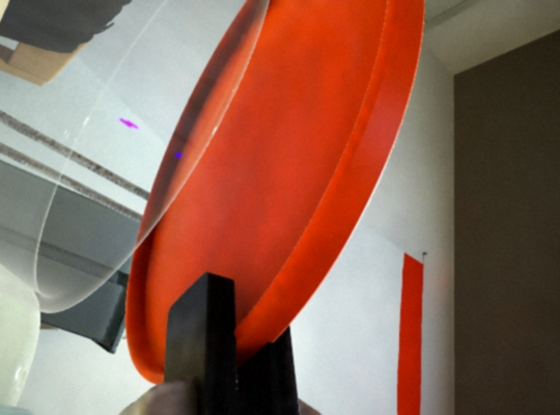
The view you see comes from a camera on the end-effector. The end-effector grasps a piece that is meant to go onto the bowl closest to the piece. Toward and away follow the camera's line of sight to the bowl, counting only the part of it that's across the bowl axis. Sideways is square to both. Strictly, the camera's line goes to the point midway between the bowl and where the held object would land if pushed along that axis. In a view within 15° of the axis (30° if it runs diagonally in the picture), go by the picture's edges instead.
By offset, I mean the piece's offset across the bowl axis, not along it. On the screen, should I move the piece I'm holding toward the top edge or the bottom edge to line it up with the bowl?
bottom
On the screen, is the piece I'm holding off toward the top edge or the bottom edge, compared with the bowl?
top
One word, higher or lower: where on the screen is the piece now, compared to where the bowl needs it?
higher
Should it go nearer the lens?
No
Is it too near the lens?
Yes
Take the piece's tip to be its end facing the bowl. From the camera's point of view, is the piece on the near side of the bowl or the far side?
The near side.
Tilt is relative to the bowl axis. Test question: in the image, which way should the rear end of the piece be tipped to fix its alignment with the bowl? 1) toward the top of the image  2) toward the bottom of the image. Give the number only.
2
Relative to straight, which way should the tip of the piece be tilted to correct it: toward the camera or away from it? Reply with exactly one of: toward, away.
toward
